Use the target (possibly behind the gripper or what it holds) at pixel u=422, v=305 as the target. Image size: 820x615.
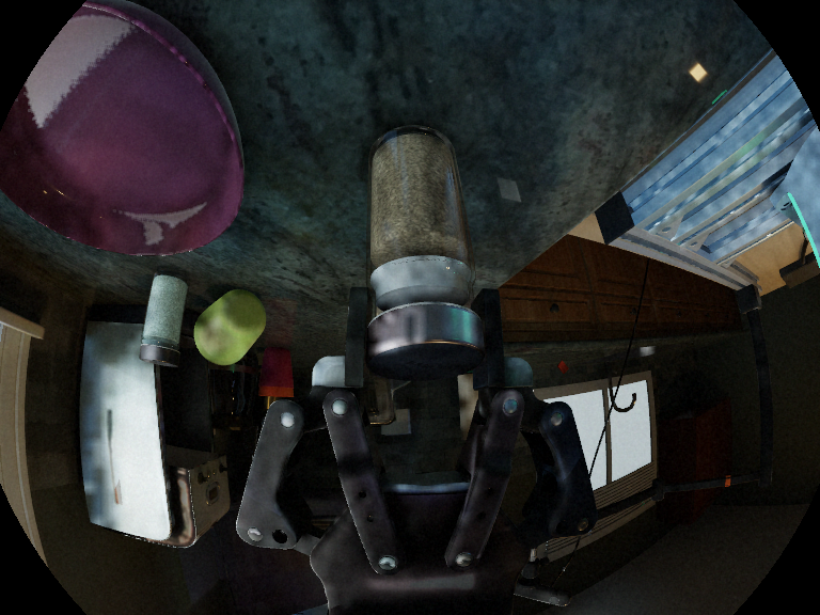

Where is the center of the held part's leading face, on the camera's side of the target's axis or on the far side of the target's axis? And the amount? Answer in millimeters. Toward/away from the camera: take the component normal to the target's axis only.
far side, 3 mm

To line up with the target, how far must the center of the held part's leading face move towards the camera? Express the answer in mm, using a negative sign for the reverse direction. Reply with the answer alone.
3

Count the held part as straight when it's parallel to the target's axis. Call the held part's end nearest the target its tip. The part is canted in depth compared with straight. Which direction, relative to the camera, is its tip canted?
Away from the camera

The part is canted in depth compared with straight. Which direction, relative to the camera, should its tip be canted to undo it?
Toward the camera

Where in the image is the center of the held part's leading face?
(424, 330)

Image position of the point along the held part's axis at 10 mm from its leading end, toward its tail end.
(426, 354)

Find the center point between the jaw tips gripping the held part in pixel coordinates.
(424, 290)

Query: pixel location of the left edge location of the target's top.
(371, 308)

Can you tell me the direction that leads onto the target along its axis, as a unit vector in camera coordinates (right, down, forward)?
[-0.04, -0.95, 0.31]

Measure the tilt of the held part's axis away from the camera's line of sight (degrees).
65 degrees

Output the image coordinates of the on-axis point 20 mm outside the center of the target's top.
(425, 356)

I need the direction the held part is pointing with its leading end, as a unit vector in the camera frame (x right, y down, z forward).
[-0.05, -0.87, 0.50]

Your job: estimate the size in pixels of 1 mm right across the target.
2.6

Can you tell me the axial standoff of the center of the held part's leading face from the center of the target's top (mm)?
9 mm

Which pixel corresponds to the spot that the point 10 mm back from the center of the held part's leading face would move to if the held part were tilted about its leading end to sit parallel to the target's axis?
(426, 355)

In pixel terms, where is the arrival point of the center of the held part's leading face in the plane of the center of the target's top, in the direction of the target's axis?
(423, 307)
